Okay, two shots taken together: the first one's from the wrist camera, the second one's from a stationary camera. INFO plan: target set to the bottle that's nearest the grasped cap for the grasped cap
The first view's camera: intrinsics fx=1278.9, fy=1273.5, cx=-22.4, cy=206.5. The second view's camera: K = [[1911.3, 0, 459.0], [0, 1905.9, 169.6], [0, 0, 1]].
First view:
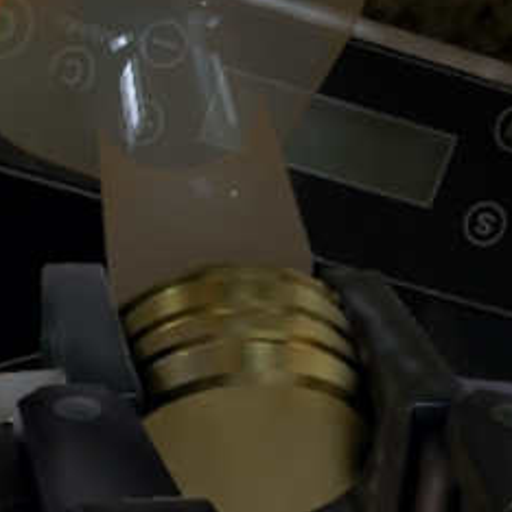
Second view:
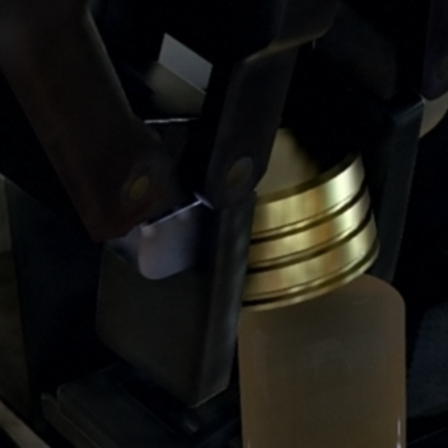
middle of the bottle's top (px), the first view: (209,273)
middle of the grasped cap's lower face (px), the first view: (222,345)
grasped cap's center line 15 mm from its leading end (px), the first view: (240,449)
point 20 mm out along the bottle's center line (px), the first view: (229,382)
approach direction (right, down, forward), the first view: [0.04, -0.55, 0.83]
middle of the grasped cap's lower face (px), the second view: (276,267)
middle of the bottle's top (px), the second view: (321,308)
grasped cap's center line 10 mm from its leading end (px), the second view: (262,205)
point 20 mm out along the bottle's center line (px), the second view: (317,187)
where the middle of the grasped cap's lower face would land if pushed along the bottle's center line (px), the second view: (278,298)
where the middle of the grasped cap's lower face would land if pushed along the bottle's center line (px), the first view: (217,318)

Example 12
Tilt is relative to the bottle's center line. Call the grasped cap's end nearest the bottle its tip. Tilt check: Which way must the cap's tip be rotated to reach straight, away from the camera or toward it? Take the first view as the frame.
The tip must be rotated 11.8° away from the camera.

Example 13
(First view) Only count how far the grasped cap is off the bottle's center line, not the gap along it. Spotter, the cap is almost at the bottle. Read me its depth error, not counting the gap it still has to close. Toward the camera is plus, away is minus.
-7.2 mm

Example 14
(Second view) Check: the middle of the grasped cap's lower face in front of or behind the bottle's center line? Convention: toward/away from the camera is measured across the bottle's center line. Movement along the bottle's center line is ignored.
behind

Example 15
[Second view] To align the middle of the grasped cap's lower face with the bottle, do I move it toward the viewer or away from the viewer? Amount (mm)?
toward, 3.5 mm
